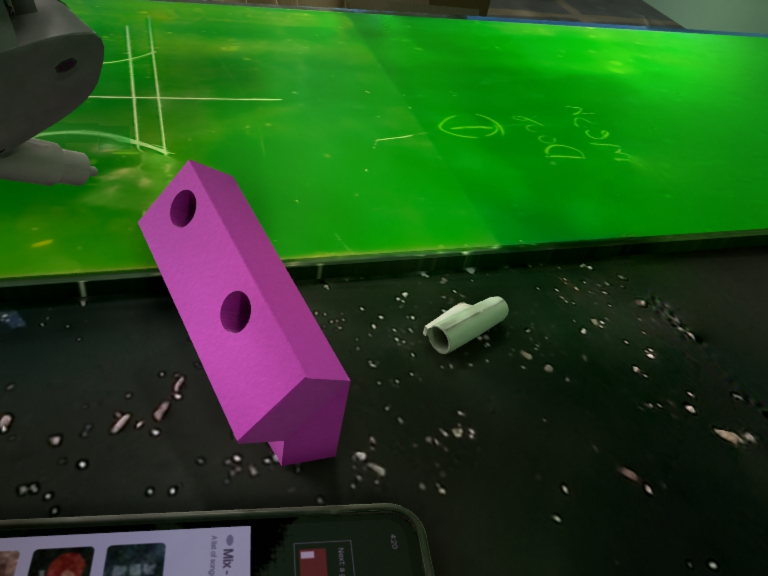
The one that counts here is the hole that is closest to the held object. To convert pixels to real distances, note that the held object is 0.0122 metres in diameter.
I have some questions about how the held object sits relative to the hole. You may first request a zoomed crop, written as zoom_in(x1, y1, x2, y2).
zoom_in(0, 20, 320, 340)
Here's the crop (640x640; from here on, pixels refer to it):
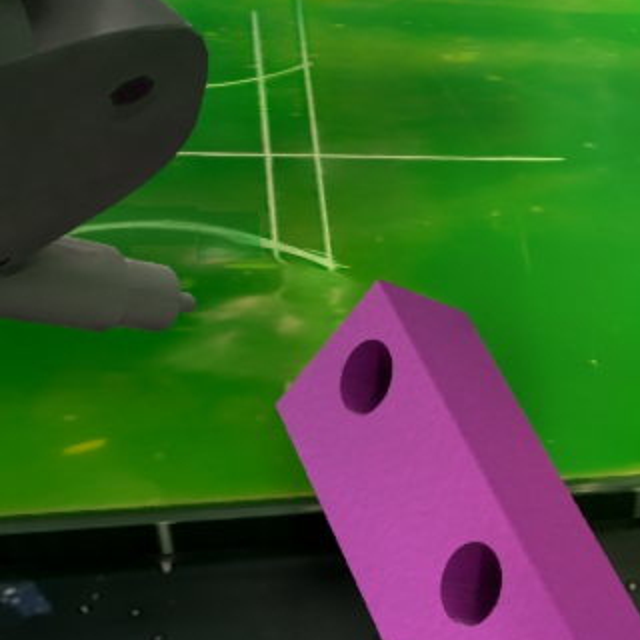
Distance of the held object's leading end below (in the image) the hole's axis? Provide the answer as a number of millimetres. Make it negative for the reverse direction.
-2.7
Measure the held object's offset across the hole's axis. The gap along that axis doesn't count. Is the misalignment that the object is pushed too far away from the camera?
Yes
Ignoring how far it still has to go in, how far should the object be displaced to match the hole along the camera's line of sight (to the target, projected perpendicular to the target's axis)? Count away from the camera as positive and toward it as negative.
-1.9 mm
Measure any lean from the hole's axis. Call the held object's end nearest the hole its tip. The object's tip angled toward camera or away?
away
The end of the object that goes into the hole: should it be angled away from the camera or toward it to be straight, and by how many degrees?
Toward the camera, 7°
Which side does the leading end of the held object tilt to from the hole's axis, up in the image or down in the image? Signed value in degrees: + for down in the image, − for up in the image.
-7
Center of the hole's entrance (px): (366, 377)
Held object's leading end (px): (194, 304)
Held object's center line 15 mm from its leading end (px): (103, 288)
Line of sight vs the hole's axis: 52 degrees
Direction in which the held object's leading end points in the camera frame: [0.47, -0.01, 0.88]
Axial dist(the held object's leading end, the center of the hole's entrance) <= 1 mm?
No
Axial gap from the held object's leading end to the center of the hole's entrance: 32.0 mm
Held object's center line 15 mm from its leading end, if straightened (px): (98, 273)
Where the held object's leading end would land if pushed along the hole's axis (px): (364, 359)
